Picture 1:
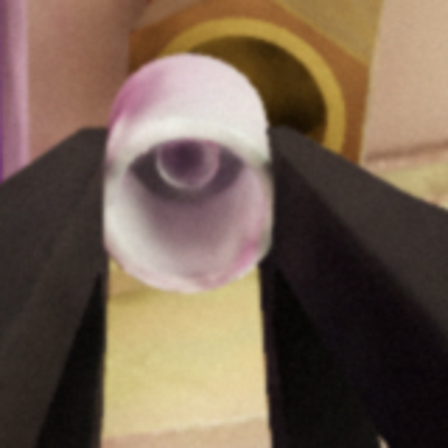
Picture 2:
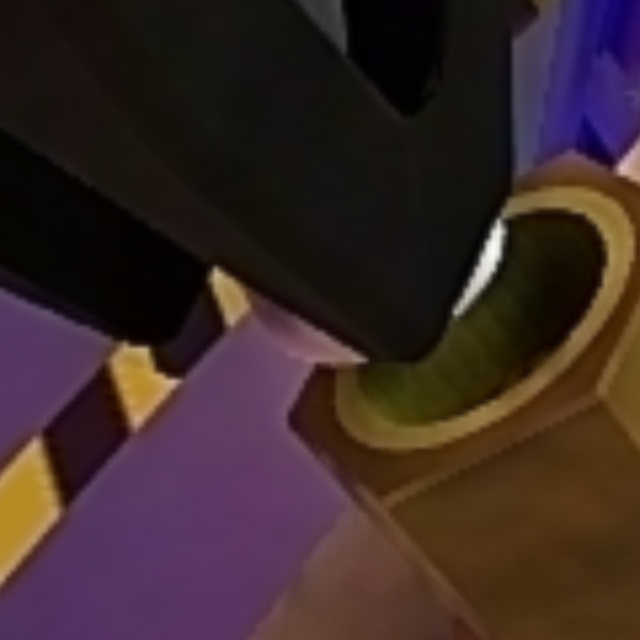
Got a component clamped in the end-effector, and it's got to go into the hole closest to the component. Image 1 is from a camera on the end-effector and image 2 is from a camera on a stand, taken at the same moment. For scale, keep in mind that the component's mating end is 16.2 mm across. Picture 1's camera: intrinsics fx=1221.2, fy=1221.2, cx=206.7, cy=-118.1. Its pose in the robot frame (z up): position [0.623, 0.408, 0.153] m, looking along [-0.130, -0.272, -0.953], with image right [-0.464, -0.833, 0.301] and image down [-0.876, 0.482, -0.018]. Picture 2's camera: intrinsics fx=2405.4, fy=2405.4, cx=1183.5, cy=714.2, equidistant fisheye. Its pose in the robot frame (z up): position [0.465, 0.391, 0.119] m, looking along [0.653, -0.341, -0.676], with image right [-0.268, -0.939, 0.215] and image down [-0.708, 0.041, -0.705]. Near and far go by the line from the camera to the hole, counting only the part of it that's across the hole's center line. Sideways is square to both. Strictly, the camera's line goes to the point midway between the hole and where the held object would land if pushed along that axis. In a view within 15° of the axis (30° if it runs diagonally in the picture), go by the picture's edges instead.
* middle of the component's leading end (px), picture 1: (187, 126)
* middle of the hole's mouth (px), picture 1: (242, 114)
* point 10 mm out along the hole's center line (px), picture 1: (224, 159)
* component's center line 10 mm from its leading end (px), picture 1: (187, 171)
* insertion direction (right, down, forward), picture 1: [0.20, -0.25, 0.95]
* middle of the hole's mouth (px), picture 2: (480, 313)
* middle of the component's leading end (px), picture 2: (382, 273)
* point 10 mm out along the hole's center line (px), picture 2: (392, 198)
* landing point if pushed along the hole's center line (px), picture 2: (419, 321)
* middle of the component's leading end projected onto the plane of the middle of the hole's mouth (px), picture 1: (196, 108)
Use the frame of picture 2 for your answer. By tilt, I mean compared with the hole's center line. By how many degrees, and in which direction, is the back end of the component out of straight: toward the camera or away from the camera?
8°, toward the camera
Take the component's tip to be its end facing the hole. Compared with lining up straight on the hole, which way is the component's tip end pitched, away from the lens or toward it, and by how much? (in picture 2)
Away from the lens, 8°
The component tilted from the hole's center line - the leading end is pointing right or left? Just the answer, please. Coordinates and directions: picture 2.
left
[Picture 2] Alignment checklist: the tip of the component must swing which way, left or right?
right
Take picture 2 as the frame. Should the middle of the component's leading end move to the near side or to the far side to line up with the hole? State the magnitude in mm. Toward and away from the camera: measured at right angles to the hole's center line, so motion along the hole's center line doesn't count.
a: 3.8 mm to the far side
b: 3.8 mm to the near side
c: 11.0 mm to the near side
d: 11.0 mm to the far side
b
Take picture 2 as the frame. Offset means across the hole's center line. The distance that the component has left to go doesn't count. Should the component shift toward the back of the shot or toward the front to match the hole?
Toward the front
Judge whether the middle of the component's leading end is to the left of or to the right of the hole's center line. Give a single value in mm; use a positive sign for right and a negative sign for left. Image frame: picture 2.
-3.2
